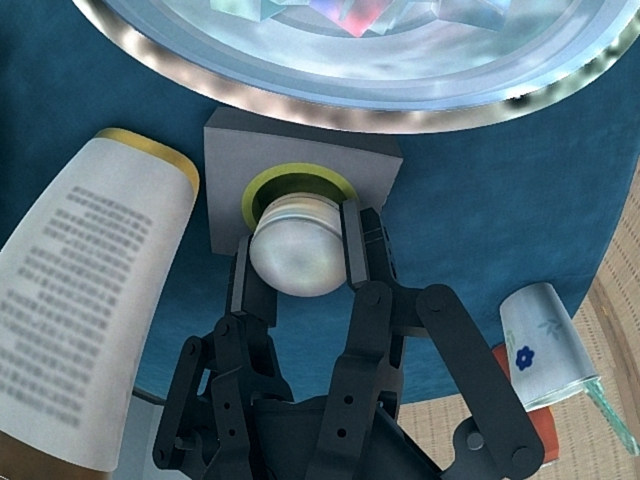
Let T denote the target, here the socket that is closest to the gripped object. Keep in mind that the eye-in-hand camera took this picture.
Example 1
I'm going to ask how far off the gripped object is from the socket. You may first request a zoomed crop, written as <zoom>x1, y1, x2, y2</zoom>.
<zoom>210, 80, 430, 300</zoom>
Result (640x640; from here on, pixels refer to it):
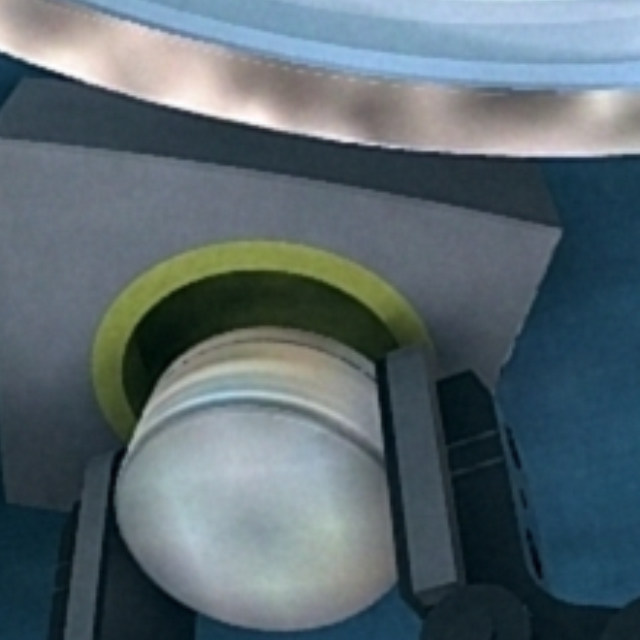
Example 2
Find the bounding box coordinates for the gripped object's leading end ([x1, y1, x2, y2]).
[146, 326, 417, 549]
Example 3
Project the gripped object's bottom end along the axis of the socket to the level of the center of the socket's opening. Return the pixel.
(280, 426)
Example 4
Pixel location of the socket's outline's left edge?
(121, 378)
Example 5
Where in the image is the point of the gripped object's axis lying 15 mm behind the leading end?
(264, 513)
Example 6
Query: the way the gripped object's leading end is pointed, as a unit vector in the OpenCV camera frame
[0.10, -0.60, 0.79]
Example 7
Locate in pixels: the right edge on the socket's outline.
(405, 398)
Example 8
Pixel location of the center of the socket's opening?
(263, 387)
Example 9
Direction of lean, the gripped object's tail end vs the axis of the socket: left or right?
left
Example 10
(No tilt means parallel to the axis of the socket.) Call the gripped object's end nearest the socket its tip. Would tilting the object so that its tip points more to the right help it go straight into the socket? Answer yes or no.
no
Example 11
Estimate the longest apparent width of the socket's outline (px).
286 px
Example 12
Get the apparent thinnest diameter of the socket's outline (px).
212 px
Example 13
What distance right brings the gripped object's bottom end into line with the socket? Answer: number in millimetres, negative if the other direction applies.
-3
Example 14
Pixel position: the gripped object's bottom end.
(279, 448)
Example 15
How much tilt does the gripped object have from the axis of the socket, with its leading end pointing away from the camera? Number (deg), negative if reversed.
9
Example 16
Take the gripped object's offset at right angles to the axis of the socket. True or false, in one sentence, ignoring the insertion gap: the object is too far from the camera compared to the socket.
True, it is too far from the camera.
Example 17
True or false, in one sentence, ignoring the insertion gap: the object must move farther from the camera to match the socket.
False, it must not move farther from the camera.
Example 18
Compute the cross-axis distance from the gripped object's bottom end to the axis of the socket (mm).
8 mm
